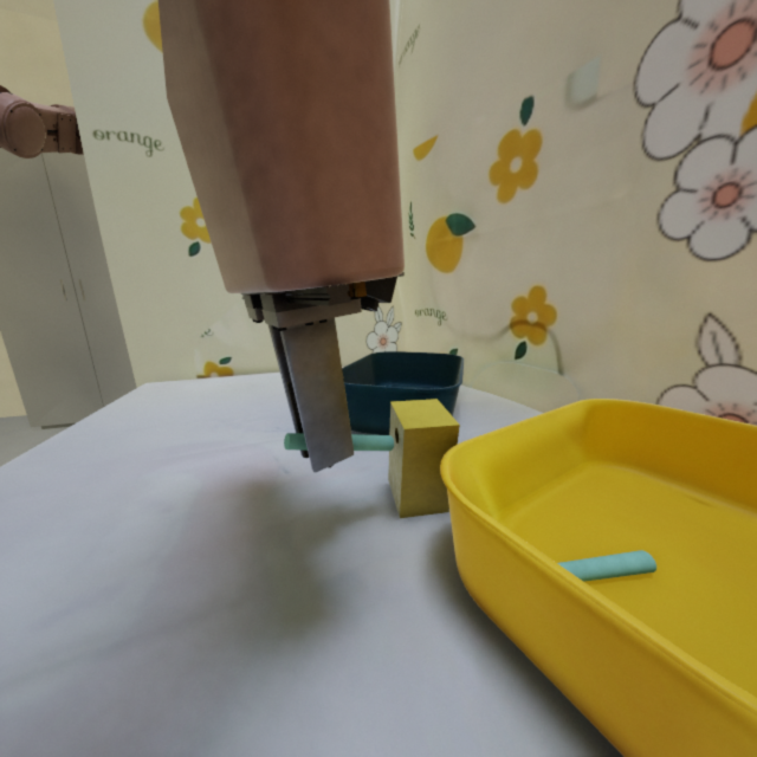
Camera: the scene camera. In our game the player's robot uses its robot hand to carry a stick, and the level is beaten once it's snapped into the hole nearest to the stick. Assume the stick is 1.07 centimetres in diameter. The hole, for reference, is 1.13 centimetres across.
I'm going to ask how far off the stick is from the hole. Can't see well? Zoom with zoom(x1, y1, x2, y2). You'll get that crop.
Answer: zoom(320, 390, 440, 510)
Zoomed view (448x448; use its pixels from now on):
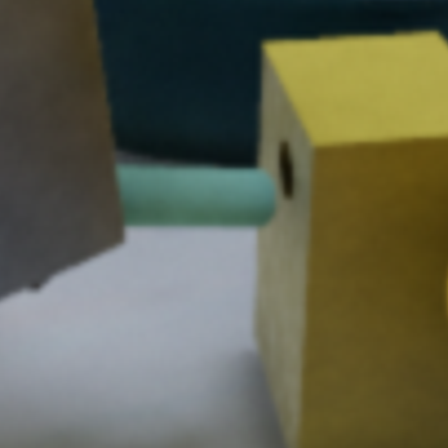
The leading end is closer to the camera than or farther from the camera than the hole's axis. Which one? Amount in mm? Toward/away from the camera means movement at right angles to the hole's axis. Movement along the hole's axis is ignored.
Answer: Hard to tell from this view: probably between 6.0 mm closer and 11.0 mm farther. A closer look or another angle would help.
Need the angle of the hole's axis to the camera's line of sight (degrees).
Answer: 78 degrees
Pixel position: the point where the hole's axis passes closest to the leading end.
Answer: (256, 172)
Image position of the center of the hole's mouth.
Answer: (286, 170)
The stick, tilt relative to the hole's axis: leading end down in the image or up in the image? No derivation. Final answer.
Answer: down
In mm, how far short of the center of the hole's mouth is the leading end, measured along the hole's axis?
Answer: 5.8 mm
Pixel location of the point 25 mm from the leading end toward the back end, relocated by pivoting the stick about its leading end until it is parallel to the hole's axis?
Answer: (125, 209)
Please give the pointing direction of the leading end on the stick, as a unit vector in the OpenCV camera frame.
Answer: [0.81, 0.14, 0.57]
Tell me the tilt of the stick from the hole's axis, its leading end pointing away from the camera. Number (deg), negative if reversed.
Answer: 27
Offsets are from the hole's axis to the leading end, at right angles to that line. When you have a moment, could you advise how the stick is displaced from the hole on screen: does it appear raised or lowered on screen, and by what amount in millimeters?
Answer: Lowered, 4.8 mm
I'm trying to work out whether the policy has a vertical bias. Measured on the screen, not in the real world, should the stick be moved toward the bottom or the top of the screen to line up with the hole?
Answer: Top
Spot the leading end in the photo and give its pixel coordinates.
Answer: (259, 198)
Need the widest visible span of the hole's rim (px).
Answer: 61 px
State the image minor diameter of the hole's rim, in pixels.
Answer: 13 px
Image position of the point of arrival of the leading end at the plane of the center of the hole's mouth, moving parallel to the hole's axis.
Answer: (290, 195)
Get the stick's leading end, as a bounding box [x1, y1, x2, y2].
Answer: [242, 169, 277, 228]
